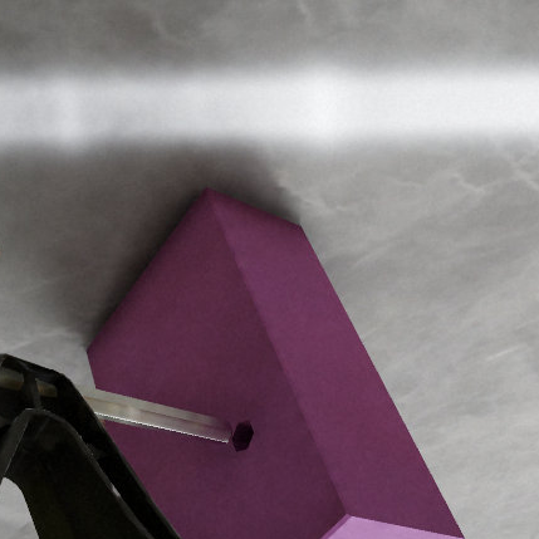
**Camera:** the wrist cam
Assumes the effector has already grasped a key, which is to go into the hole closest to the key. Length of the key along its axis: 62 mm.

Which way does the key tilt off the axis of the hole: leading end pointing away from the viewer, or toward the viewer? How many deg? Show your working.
Leading end at (226,433)
30 mm back along its center line: (86,399)
If it were straight, that would be at (79,397)
The difference has a component of 7.4 px toward the viewer
At about 3.02 px/mm, that's 7.4 / 3.02 = 2.5 mm
Its back end leans asin(2.5 / 30) = 5° that way, so its leading end points away from the viewer
Final answer: Away, 5°
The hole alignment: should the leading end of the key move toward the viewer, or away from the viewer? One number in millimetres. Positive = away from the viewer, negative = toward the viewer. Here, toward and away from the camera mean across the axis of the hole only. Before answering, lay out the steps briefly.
Leading end at (226,433), hole at (242,435)
Gap along the axis ≈ 3.5 mm
Pushed straight in, it lands at (241,437)
Its miss has a component of 0.8 px away from the viewer
Scale that way ≈ 3.44 px/mm
Offset = 0.8 / 3.44 = 0.2 mm
Final answer: -0.2
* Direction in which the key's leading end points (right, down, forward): [0.74, 0.23, 0.63]
